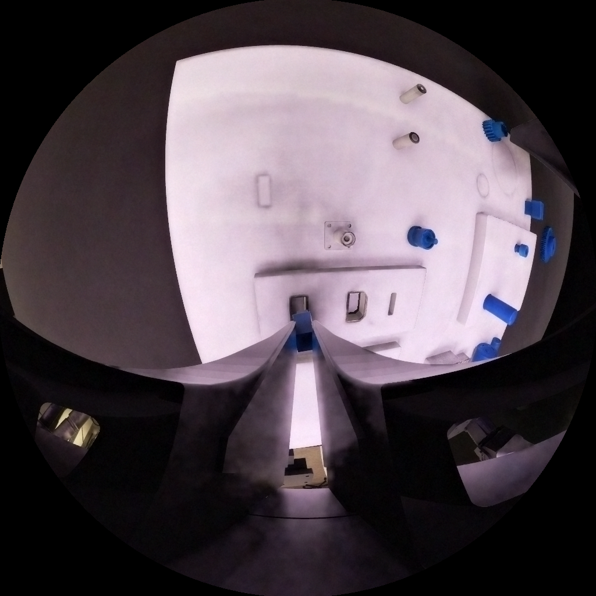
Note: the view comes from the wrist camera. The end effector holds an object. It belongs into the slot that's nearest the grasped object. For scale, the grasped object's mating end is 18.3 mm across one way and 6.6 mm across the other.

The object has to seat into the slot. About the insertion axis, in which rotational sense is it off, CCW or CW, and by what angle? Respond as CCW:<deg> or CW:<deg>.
CCW:9
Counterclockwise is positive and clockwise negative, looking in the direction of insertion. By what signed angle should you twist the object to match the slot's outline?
-9°
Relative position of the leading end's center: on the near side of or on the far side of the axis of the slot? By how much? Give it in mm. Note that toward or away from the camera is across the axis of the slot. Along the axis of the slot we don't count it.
Far side, 7.2 mm
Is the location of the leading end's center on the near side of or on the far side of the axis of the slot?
Far side
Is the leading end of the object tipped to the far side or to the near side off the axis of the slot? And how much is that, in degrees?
Far side, 13°
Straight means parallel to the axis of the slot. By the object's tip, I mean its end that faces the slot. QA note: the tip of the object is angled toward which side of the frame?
Right
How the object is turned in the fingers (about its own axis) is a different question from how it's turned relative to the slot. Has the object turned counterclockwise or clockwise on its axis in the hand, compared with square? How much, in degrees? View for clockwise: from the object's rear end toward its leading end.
Counterclockwise, 9°
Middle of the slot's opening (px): (299, 312)
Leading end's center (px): (304, 324)
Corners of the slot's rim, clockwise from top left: (291, 297), (305, 296), (306, 326), (293, 327)
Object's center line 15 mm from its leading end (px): (305, 333)
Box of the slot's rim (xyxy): [291, 296, 306, 327]
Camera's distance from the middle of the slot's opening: 12.5 cm
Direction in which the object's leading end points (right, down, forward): [0.03, -0.21, 0.98]
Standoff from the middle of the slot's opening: 3.4 mm
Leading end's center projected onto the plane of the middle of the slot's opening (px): (304, 321)
